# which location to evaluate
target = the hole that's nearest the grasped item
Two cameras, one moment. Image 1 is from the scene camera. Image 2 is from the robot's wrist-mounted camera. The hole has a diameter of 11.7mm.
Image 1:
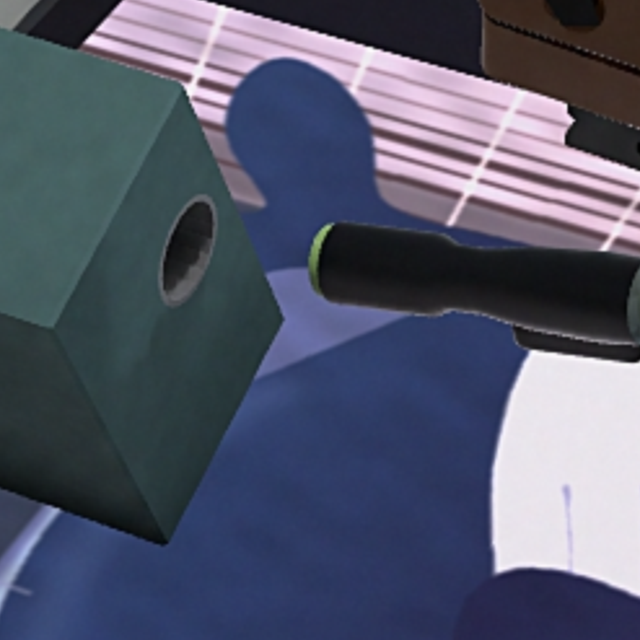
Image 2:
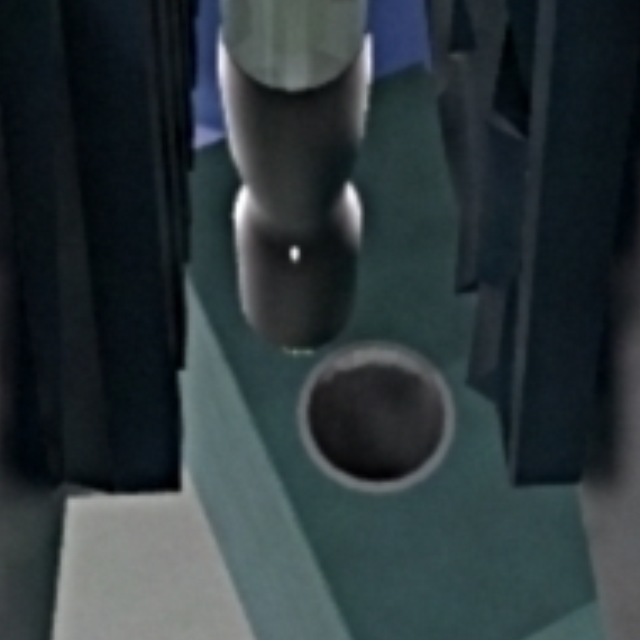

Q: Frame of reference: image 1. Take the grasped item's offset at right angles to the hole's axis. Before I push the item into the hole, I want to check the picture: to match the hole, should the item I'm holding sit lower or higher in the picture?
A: lower
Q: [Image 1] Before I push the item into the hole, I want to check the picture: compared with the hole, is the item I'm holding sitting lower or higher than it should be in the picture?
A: higher
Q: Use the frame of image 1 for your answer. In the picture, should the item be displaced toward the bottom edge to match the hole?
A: Yes
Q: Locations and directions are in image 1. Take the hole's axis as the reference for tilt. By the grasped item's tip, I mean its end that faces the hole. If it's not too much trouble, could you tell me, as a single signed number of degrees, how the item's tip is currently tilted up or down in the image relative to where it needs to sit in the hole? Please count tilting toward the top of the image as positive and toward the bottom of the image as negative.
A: -9°
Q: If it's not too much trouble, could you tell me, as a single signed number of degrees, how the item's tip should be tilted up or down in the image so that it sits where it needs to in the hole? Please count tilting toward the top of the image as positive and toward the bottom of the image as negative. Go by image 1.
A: +9°
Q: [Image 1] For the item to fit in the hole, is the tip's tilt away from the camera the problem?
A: Yes
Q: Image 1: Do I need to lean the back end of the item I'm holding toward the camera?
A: No.
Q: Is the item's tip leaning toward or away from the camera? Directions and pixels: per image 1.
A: It's leaning away from the camera.
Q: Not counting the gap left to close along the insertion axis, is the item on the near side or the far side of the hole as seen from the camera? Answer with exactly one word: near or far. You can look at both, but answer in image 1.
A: far
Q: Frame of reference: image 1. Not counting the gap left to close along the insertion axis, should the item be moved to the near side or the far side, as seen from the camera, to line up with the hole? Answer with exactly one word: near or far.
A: near
